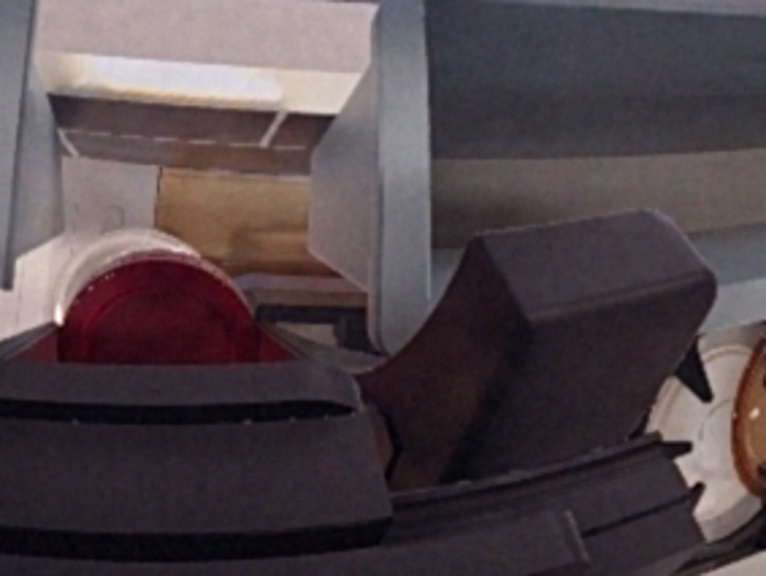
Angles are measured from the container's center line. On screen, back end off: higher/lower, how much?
Lower, 10°
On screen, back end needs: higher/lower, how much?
Higher, 10°
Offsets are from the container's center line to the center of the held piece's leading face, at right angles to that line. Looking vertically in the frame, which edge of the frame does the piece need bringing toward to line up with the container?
The top edge
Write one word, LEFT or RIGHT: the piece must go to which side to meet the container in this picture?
LEFT
